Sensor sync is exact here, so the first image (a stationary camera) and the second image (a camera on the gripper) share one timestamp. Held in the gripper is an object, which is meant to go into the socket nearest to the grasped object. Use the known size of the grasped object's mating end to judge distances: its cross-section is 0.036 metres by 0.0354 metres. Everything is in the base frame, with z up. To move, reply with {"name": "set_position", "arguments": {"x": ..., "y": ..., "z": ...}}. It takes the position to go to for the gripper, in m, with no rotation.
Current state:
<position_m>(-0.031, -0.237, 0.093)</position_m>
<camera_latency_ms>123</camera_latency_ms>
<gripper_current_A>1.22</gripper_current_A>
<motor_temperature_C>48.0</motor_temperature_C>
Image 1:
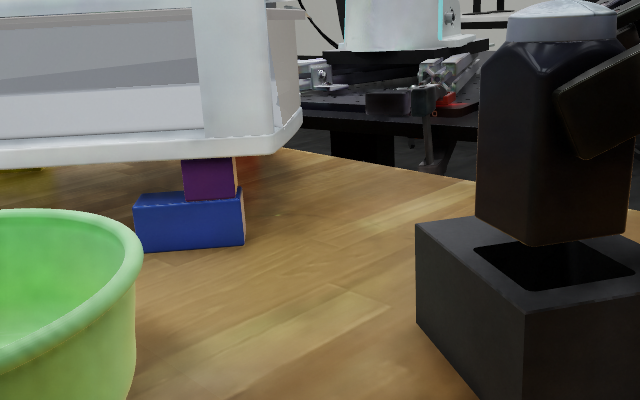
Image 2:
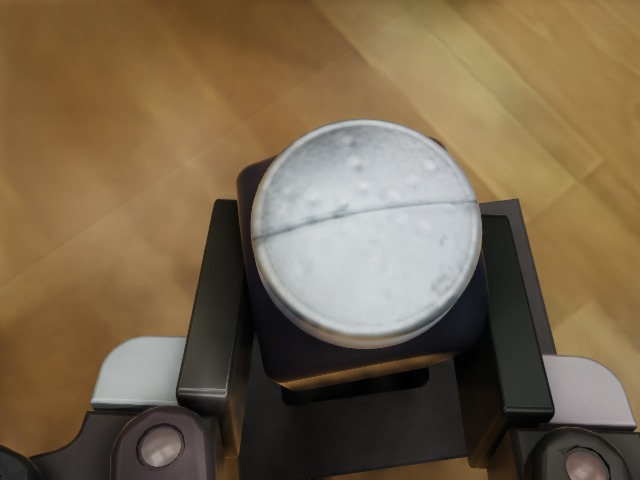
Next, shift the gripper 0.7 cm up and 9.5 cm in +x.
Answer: {"name": "set_position", "arguments": {"x": 0.064, "y": -0.237, "z": 0.100}}
